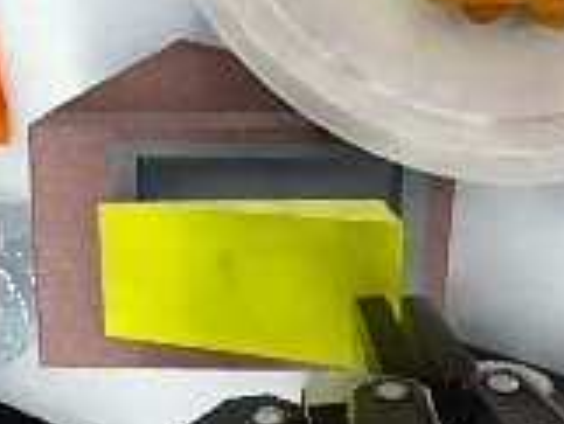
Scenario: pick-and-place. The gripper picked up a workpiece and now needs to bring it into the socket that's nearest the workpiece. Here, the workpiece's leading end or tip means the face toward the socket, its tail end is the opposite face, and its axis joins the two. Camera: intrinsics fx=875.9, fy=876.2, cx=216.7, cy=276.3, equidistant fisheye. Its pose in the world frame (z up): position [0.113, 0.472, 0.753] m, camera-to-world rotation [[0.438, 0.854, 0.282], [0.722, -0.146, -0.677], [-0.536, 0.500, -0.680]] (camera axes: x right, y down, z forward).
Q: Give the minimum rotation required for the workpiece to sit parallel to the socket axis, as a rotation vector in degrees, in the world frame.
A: [1, 3, -2]
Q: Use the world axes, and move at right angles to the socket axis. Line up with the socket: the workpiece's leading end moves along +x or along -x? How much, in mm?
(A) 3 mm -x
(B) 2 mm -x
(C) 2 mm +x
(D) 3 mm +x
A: D
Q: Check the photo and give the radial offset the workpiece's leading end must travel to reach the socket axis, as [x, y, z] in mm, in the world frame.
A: [3.1, 6.1, -4.6]
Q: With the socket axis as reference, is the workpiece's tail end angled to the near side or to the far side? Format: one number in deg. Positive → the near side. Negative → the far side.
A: 4
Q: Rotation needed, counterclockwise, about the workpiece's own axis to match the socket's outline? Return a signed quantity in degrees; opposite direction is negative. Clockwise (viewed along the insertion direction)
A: -2
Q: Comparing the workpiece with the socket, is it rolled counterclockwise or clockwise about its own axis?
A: Counterclockwise
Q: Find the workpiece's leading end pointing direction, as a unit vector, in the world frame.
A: [0.06, -0.62, -0.78]
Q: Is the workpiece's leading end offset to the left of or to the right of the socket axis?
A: Left
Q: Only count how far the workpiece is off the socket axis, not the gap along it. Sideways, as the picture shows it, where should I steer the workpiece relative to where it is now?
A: Further right
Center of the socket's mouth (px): (270, 227)
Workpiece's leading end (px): (241, 268)
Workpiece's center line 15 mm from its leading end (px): (243, 286)
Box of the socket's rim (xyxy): [137, 155, 404, 296]
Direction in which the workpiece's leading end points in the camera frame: [0.00, -0.25, 0.97]
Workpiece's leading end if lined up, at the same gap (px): (279, 265)
